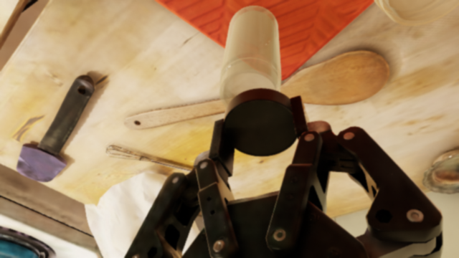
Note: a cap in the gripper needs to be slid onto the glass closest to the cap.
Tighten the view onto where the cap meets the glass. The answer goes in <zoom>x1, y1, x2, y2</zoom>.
<zoom>180, 10, 350, 180</zoom>
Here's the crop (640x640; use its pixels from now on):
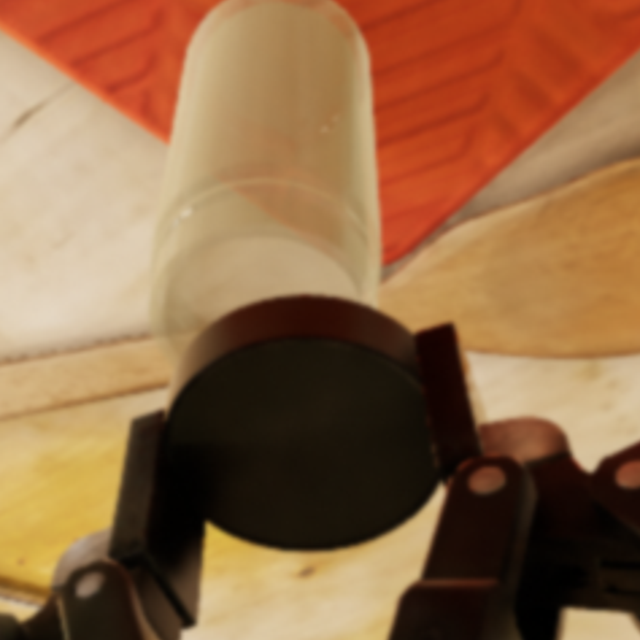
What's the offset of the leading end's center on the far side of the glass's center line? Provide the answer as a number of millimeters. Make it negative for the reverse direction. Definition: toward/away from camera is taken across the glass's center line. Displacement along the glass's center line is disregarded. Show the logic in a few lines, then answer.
Leading end at [304, 410], glass at [261, 320]
Gap along the axis ≈ 21.4 mm
Pushed straight on, it lands at [305, 335]
Its miss has a component of 13.4 px further from the camera
Scale that way ≈ 3.96 px/mm
Offset = 13.4 / 3.96 = 3.4 mm
=> 3.4
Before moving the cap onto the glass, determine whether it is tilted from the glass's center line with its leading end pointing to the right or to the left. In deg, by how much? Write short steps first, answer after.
Leading end at [304, 410]
10 mm back along its center line: [304, 445]
If it were straight, that would be at [304, 448]
The difference has a component of 0.2 px to the left
At about 5.68 px/mm, that's 0.2 / 5.68 = 0.0 mm
Its back end leans asin(0.0 / 10) = 0° that way
=> 0°
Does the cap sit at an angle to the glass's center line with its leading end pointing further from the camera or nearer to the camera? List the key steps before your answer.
Leading end at [304, 410]
10 mm back along its center line: [304, 445]
If it were straight, that would be at [304, 448]
The difference has a component of 3.1 px nearer to the camera
At about 3.96 px/mm, that's 3.1 / 3.96 = 0.8 mm
Its back end leans asin(0.8 / 10) = 5° that way, so its leading end points further from the camera
=> Further
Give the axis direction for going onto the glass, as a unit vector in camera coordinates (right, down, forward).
[0.09, -0.71, 0.70]
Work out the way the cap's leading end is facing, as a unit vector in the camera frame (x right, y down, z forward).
[0.09, -0.66, 0.75]
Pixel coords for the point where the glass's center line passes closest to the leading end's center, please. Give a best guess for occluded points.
[257, 395]
